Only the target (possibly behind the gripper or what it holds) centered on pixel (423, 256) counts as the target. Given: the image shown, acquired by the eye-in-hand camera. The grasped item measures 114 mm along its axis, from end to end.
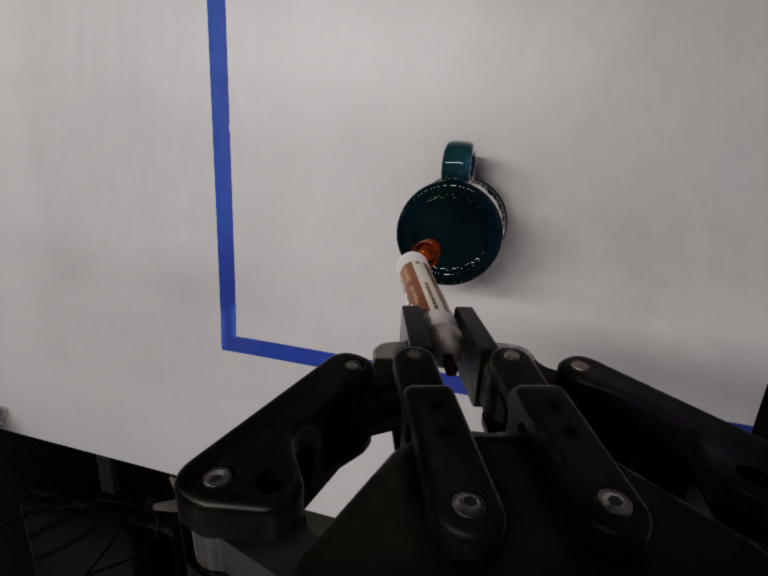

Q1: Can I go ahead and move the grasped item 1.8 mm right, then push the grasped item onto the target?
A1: Not yet. Tilt the grasped item's tail end 18 deg left and 6 deg up in the image, pivoting on its leading end. Then make that move, and guide it straight on.
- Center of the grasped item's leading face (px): [412, 266]
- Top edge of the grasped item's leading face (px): [412, 251]
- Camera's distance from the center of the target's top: 27.1 cm
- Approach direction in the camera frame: [0.26, -0.26, 0.93]
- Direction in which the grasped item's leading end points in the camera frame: [-0.06, -0.36, 0.93]
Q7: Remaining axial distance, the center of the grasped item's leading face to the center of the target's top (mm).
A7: Can't tell exactly when looking along the axis: probably 22 to 50 mm. A side view would help.
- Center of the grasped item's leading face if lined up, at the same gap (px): [415, 265]
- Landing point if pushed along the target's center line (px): [420, 257]
